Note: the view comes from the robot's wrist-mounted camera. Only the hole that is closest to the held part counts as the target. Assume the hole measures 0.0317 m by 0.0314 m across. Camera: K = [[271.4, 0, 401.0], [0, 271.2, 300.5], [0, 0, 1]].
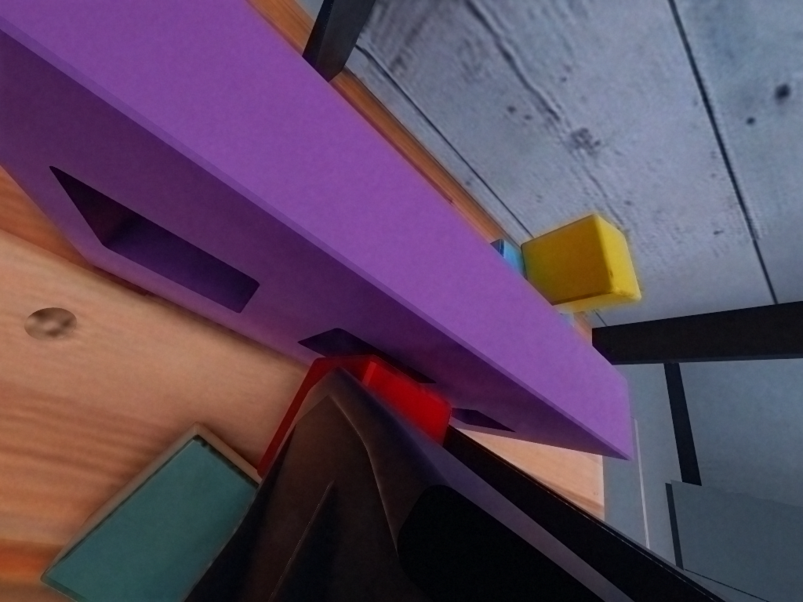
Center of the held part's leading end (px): [381, 378]
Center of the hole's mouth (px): [362, 361]
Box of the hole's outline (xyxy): [296, 326, 439, 383]
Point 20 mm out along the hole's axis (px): [332, 435]
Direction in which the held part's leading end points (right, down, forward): [0.32, -0.81, 0.49]
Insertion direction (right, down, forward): [0.31, -0.83, 0.47]
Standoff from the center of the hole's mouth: 3.1 mm
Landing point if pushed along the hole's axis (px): [385, 368]
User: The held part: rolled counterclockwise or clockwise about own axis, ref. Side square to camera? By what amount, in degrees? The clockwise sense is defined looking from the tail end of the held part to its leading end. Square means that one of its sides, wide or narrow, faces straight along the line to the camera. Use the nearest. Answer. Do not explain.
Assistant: Clockwise, 35°
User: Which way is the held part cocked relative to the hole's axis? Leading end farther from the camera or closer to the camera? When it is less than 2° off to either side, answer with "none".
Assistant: none
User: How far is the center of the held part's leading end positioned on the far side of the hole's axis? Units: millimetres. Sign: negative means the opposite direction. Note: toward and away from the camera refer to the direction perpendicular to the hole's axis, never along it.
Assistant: -1.9
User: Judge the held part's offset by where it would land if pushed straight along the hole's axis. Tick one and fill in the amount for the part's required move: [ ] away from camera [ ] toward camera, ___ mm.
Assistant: Away from camera, 1.9 mm
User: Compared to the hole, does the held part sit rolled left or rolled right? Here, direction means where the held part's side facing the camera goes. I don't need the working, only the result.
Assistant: Right
